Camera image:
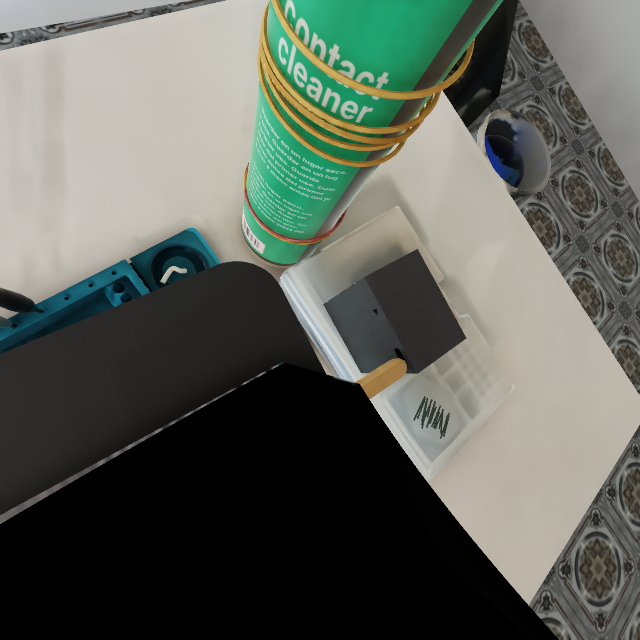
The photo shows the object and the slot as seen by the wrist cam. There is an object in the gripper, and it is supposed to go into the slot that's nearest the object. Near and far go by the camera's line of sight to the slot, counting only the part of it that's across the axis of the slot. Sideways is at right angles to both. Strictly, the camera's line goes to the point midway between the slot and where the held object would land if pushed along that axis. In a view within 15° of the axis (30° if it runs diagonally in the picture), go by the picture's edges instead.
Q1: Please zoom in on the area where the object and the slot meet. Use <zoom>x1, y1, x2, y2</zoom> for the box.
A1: <zoom>350, 330, 450, 430</zoom>
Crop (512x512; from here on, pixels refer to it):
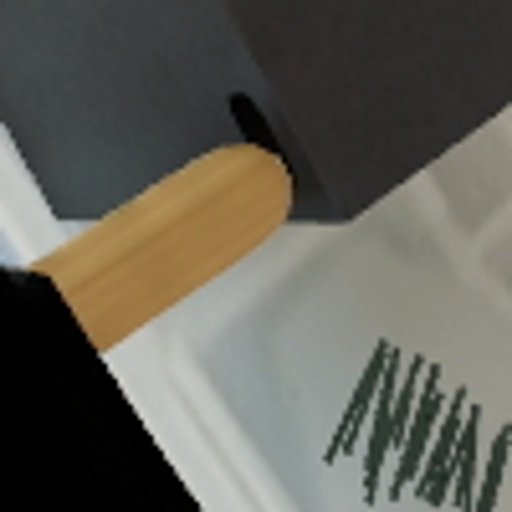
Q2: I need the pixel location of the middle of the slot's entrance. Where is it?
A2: [262, 142]
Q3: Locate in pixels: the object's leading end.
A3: [279, 169]
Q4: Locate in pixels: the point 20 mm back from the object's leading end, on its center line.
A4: [122, 272]
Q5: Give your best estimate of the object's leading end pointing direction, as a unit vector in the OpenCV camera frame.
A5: [0.83, -0.43, 0.35]
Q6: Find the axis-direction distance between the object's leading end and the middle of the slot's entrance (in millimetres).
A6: 3.1 mm
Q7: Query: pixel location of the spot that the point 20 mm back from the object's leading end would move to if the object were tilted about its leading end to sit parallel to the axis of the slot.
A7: [124, 276]
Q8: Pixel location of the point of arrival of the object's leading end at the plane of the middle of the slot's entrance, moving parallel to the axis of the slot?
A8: [302, 153]
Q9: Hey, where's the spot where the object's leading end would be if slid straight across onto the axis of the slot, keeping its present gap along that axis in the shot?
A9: [239, 157]
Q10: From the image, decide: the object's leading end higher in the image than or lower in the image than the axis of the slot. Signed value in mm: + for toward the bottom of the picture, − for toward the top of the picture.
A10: 3.1
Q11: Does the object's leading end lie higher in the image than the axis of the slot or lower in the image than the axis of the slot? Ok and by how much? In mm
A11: Lower, 3.1 mm
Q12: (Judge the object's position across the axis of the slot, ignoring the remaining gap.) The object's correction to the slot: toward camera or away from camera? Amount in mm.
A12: Away from camera, 5.2 mm.
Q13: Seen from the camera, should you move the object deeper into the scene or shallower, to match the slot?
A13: Deeper
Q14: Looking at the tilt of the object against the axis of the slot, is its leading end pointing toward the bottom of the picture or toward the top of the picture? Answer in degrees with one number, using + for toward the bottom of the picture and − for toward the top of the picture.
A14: 1.3
